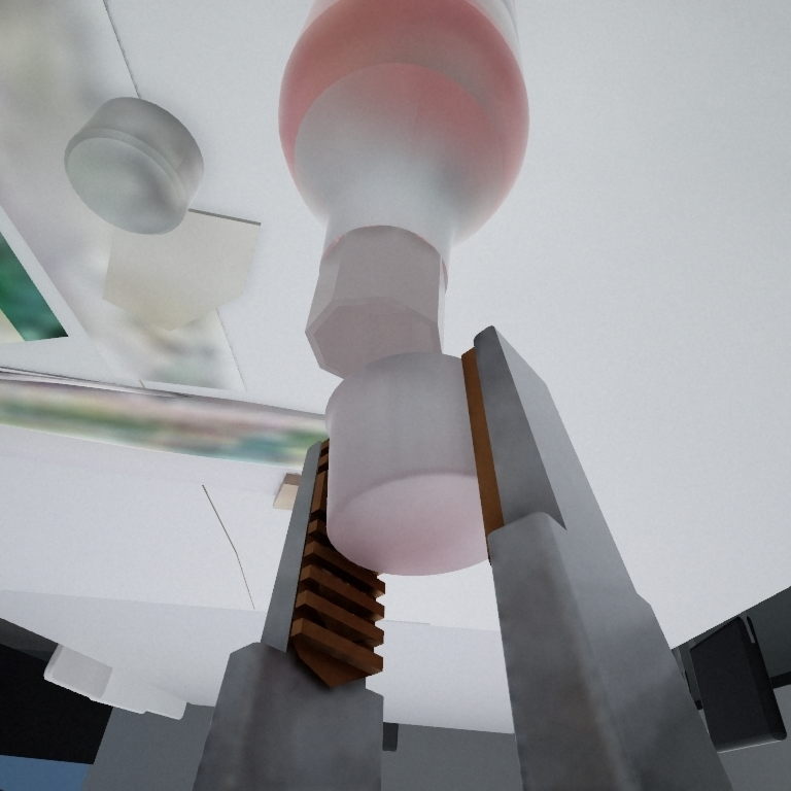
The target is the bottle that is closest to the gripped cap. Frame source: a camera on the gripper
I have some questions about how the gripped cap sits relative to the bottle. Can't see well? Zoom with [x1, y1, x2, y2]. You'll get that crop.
[220, 200, 650, 630]
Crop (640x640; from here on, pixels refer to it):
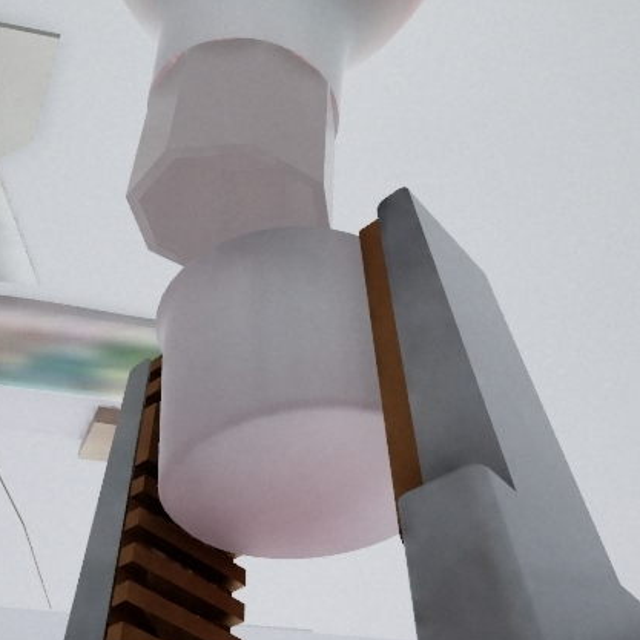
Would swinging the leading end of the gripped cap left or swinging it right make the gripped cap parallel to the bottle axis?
right
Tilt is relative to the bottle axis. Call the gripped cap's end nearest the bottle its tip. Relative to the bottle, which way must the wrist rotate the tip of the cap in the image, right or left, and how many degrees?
Right, 7 degrees
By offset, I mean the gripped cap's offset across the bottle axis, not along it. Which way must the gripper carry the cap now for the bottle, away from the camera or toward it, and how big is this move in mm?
Toward the camera, 9 mm.
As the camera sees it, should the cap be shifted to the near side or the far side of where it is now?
the near side
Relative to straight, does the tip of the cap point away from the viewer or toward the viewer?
away
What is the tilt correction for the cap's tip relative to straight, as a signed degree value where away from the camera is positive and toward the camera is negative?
-8°
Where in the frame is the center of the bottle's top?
x=229, y=218
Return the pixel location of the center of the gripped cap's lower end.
x=289, y=326
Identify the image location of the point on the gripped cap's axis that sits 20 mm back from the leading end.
x=305, y=473
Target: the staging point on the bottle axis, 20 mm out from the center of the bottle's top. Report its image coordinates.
x=209, y=364
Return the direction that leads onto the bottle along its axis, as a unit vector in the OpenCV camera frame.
[0.08, -0.79, 0.60]
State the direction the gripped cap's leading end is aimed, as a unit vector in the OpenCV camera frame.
[-0.06, -0.71, 0.70]
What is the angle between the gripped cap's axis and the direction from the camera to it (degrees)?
48°
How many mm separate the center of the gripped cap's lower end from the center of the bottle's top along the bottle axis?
8 mm
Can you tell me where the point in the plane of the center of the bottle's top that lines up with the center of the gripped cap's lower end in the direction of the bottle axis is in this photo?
x=292, y=272
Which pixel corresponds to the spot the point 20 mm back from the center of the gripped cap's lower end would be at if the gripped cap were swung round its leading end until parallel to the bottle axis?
x=278, y=485
